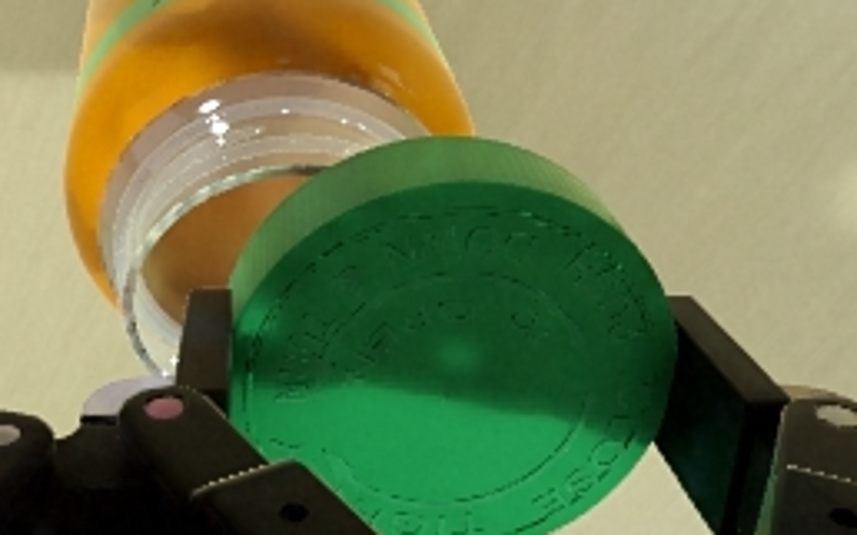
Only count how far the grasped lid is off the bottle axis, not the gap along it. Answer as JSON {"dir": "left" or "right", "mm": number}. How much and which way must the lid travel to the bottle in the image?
{"dir": "left", "mm": 22.7}

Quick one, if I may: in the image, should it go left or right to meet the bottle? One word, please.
left

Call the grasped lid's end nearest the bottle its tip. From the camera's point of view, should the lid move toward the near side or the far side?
Toward the far side.

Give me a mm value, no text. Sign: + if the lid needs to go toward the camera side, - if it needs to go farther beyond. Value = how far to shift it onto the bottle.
-1.8

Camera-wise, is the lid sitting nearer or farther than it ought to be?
nearer

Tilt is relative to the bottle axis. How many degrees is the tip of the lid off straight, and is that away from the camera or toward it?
11°, away from the camera

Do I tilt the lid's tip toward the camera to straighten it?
Yes.
